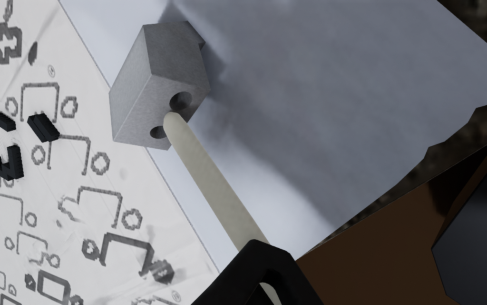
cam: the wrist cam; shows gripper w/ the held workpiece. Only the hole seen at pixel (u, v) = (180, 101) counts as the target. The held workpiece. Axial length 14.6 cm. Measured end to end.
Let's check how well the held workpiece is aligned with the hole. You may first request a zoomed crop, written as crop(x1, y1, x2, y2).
crop(100, 80, 250, 230)
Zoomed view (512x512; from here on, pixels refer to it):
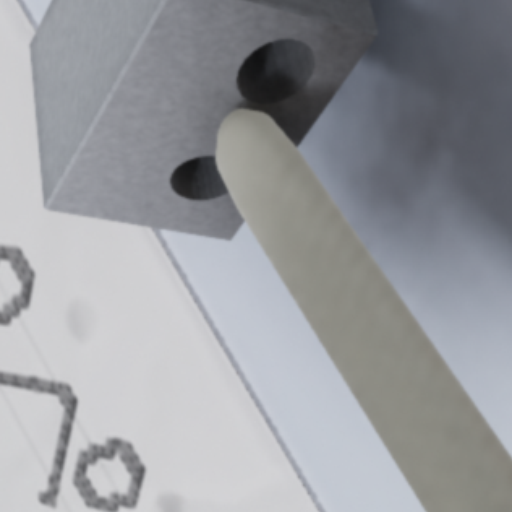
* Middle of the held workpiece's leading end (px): [235, 129]
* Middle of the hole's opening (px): [276, 72]
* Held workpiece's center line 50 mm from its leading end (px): [388, 361]
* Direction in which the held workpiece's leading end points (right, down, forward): [-0.47, -0.59, 0.65]
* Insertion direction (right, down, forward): [-0.24, -0.80, 0.56]
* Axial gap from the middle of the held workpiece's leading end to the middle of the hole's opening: 2 mm
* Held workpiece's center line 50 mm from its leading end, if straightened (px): [294, 442]
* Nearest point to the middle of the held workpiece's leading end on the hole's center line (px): [278, 83]
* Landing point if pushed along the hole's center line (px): [233, 118]
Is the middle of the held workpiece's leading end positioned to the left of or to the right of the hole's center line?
Left
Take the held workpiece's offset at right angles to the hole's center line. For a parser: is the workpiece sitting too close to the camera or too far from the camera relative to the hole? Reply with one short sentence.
It is too far from the camera.
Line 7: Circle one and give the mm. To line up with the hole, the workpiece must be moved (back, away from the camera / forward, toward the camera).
Forward, toward the camera, 8 mm
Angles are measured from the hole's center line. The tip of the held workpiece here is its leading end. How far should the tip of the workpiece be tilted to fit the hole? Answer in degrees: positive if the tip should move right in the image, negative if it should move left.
+15°
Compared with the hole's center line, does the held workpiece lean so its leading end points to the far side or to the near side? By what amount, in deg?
Far side, 12 degrees
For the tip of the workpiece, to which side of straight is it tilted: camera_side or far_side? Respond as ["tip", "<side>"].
["tip", "far_side"]
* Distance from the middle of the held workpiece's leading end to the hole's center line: 11 mm
